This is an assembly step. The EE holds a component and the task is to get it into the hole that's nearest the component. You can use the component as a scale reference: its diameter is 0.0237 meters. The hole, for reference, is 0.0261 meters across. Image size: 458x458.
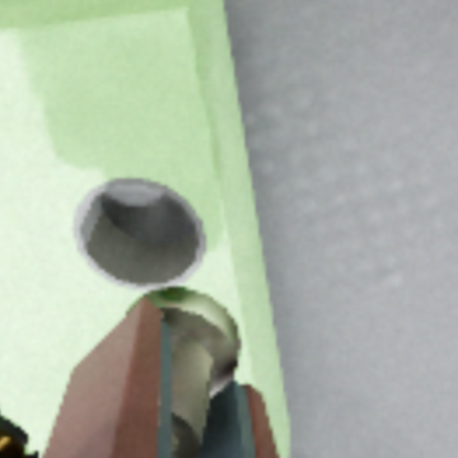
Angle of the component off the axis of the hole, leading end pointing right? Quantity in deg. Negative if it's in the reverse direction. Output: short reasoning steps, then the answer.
Leading end at (181, 335)
10 mm back along its center line: (172, 369)
If it were straight, that would be at (173, 370)
The difference has a component of 1.1 px left
At about 5.29 px/mm, that's 1.1 / 5.29 = 0.2 mm
Its rear end leans asin(0.2 / 10) = 1° that way, so its leading end points right
So: 1
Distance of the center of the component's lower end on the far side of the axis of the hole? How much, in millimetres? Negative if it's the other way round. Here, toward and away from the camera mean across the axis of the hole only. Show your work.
Leading end at (181, 335), hole at (138, 236)
Gap along the axis ≈ 19.9 mm
Pushed straight in, it lands at (196, 275)
Its miss has a component of 19.8 px farther from the camera
Scale that way ≈ 3.68 px/mm
Offset = 19.8 / 3.68 = 5.4 mm
So: 5.4
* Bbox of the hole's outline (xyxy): [80, 184, 197, 285]
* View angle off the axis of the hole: 36 degrees
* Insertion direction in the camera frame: [0.17, -0.47, 0.87]
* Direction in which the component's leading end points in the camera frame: [0.19, -0.46, 0.87]
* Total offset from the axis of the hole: 15.5 mm
